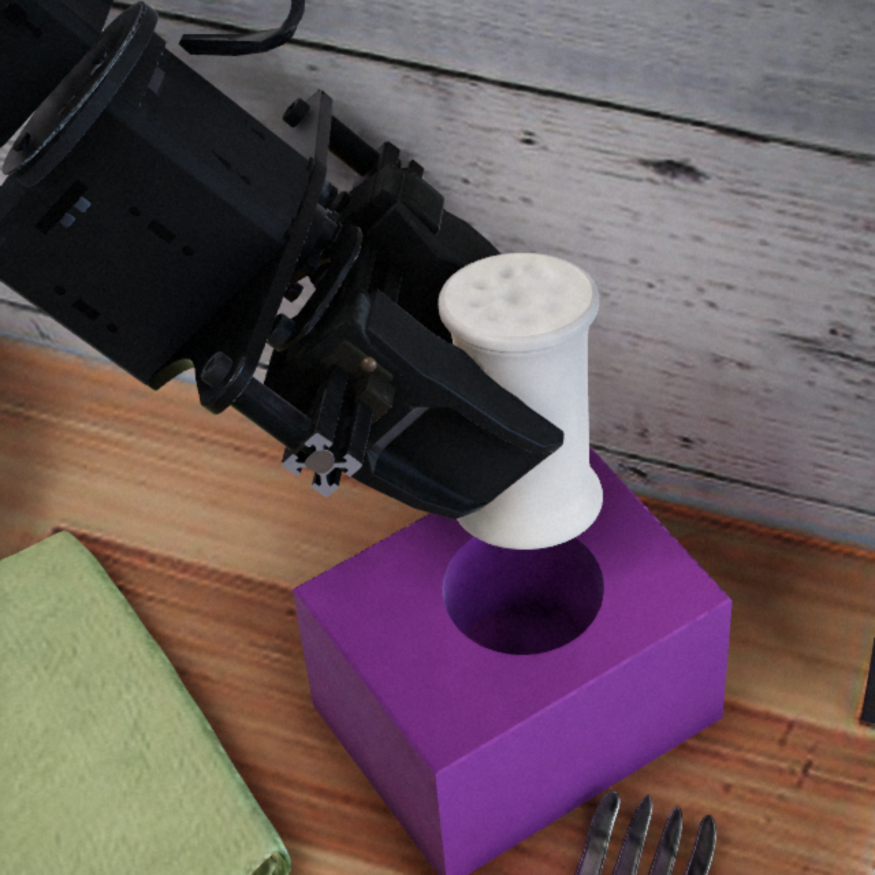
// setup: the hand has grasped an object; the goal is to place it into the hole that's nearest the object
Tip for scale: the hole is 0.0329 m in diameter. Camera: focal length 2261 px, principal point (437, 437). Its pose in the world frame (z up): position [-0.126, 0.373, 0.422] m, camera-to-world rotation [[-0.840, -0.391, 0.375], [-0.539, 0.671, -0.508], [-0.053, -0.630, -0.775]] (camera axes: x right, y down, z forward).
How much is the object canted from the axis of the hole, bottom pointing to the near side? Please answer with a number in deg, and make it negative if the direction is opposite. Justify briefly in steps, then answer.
Bottom at (527, 503)
50 mm back along its center line: (518, 297)
If it were straight, that would be at (521, 338)
The difference has a component of 46.6 px to the far side
At about 4.0 px/mm, that's 46.6 / 4.0 = 11.6 mm
Its tail end leans asin(11.6 / 50) = 13° that way, so its bottom points to the near side
Answer: 13
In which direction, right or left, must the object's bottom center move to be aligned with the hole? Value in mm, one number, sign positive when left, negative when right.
1.5
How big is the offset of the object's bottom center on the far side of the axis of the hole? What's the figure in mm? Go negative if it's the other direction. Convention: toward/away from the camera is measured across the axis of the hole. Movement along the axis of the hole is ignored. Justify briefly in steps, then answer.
Bottom at (527, 503), hole at (523, 587)
Gap along the axis ≈ 15.5 mm
Pushed straight in, it lands at (528, 549)
Its miss has a component of 37.8 px to the far side
Scale that way ≈ 3.96 px/mm
Offset = 37.8 / 3.96 = 9.5 mm
Answer: 9.5
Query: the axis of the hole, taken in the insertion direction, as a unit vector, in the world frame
[0.00, 0.00, -1.00]
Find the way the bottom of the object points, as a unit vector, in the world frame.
[-0.13, 0.19, -0.97]
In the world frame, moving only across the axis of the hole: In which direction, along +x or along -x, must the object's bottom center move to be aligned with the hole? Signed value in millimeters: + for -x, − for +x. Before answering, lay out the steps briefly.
Move right ≈ -1.5 mm, along [-0.84, -0.55, 0.00]
Move to the far side ≈ -9.5 mm, along [0.55, -0.84, 0.00]
x: -1.5 × -0.84 + -9.5 × 0.55 = -4.0 mm
Answer: 4.0
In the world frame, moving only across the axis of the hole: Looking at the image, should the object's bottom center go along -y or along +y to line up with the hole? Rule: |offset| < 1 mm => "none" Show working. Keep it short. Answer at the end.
Move right ≈ -1.5 mm, along [-0.84, -0.55, 0.00]
Move to the far side ≈ -9.5 mm, along [0.55, -0.84, 0.00]
y: -1.5 × -0.55 + -9.5 × -0.84 = 8.8 mm
Answer: +y
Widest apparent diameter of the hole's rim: 161 px
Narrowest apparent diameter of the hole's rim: 131 px
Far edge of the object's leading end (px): (525, 457)
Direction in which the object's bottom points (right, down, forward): [0.06, 0.79, 0.61]
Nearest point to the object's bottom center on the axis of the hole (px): (521, 542)
